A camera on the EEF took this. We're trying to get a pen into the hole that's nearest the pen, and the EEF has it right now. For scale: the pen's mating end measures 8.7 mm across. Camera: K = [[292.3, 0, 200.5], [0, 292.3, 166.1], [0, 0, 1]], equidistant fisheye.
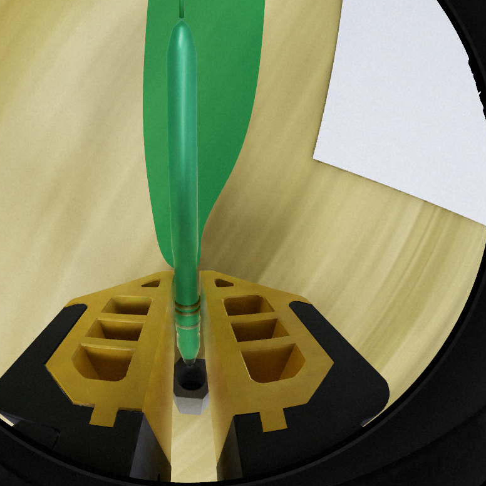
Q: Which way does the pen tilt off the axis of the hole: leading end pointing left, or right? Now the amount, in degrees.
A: Right, 1°

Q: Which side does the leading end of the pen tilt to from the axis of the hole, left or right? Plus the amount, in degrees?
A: Right, 1°

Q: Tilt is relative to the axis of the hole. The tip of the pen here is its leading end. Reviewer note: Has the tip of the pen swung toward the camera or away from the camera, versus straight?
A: The tip has swung 16° toward the camera.

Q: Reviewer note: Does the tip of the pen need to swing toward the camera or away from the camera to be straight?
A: The tip needs to swing 16° away from the camera.

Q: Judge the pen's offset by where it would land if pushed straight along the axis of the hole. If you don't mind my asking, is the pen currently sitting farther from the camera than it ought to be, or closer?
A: farther

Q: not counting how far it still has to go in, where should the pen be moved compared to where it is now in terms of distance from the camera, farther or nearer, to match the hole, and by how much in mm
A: nearer, 4 mm
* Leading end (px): [189, 365]
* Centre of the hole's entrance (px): [191, 377]
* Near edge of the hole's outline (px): [191, 390]
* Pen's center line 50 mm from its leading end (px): [185, 277]
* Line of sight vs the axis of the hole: 16°
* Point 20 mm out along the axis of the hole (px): [191, 364]
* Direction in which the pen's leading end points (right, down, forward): [0.00, 0.96, 0.29]
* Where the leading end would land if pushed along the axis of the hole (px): [189, 369]
